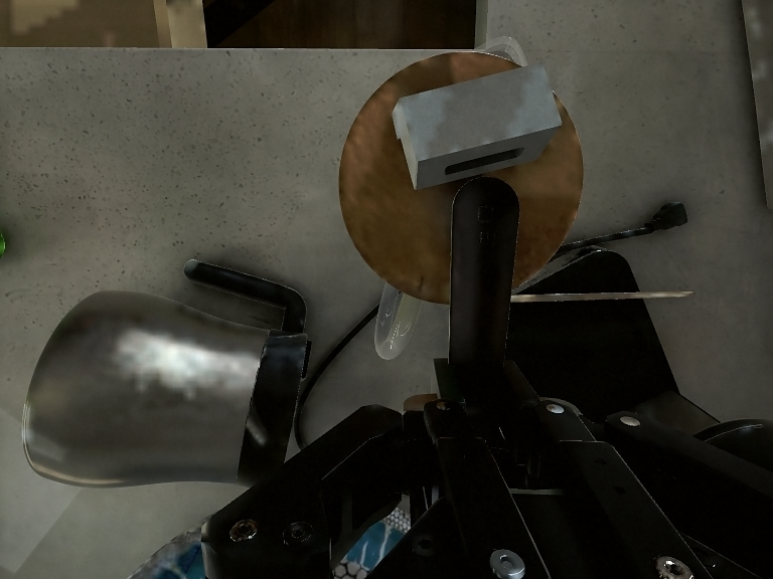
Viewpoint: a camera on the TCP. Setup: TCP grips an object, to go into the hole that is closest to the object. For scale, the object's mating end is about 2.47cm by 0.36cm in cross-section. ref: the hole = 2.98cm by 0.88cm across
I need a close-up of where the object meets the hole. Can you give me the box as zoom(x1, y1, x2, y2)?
zoom(350, 100, 730, 480)
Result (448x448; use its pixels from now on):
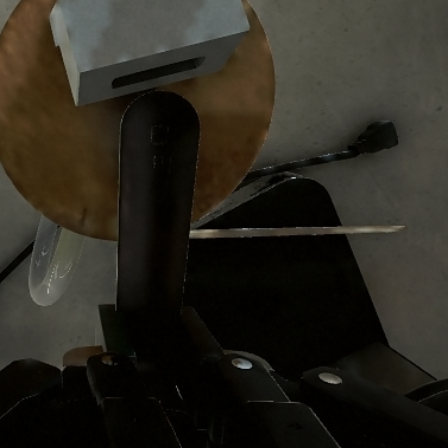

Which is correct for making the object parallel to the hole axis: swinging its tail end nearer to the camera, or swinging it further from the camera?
nearer

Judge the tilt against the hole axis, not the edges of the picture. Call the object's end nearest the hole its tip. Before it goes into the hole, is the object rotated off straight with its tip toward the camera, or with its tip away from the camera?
It's rotated with its tip toward the camera.

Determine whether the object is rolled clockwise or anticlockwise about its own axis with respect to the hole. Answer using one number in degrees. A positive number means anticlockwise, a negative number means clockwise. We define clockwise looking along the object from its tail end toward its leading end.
-1

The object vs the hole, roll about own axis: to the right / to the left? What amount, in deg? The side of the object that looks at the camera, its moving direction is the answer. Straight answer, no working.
1° right

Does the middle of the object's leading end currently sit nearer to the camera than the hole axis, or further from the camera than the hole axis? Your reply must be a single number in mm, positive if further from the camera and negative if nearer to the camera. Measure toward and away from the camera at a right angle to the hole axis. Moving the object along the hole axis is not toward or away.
-2

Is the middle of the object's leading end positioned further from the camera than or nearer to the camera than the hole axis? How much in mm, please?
2 mm nearer

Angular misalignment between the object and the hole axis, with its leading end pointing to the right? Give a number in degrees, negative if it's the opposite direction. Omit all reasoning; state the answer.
20

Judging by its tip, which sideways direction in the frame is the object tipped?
Right
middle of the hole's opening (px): [157, 72]
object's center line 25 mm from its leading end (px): [157, 172]
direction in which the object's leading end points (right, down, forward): [0.06, -1.00, -0.05]
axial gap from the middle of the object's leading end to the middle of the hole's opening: 7 mm
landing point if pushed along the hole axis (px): [156, 71]
